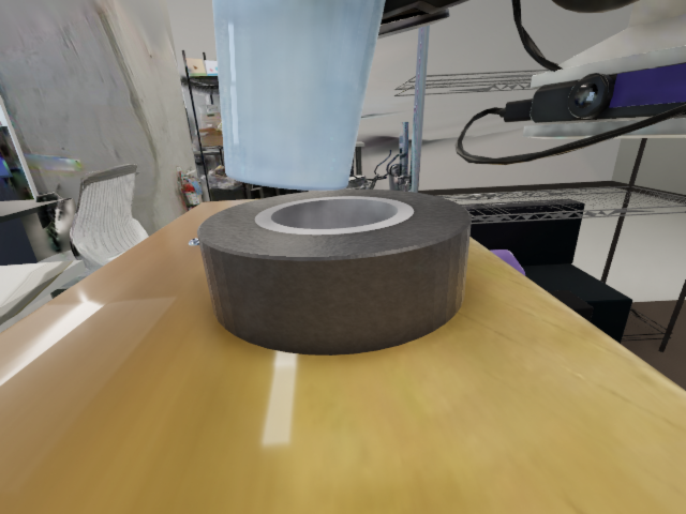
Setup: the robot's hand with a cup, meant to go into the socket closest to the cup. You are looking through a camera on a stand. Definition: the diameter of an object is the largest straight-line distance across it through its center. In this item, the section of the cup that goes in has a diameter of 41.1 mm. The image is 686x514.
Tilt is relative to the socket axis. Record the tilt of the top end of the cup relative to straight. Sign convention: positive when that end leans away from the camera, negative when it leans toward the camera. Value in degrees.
1.6°
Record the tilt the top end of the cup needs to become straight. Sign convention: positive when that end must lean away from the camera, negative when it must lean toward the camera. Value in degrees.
-1.6°
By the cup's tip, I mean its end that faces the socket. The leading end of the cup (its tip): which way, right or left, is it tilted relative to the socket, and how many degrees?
Left, 9.3°
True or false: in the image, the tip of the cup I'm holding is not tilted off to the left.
False
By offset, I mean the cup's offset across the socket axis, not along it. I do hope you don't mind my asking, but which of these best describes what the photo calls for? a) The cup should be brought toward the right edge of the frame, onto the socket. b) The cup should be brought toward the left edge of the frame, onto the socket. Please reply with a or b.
a
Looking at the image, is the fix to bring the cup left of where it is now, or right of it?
The fix is to bring it right.
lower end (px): (288, 181)
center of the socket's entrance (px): (334, 211)
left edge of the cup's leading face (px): (226, 175)
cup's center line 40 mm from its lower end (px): (297, 38)
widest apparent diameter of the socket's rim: 126 px
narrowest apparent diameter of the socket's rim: 30 px
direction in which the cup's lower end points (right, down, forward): [-0.11, 0.94, 0.31]
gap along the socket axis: 10.8 mm
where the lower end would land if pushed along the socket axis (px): (291, 214)
